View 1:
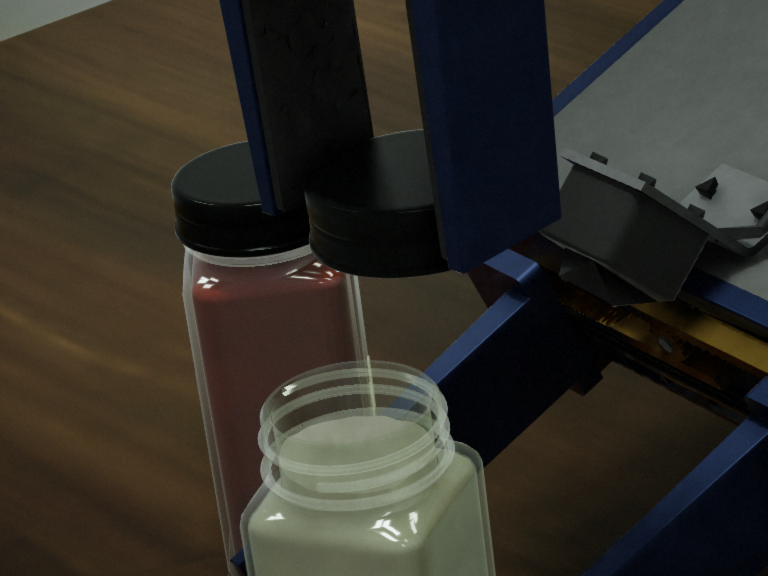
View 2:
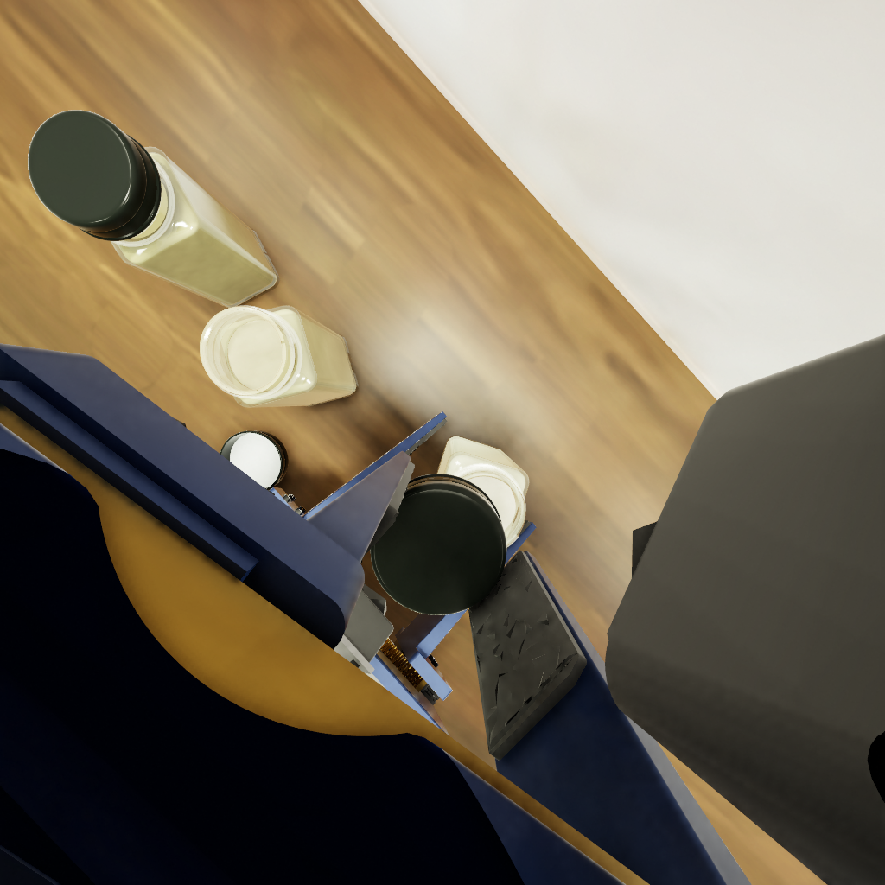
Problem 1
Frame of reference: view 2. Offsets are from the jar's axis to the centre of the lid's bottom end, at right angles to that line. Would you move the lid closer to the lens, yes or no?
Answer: No

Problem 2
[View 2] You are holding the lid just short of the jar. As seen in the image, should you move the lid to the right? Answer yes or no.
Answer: Yes

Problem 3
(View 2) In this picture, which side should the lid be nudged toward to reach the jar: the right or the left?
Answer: It should be nudged toward the right.

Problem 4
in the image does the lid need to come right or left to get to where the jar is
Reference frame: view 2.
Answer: right
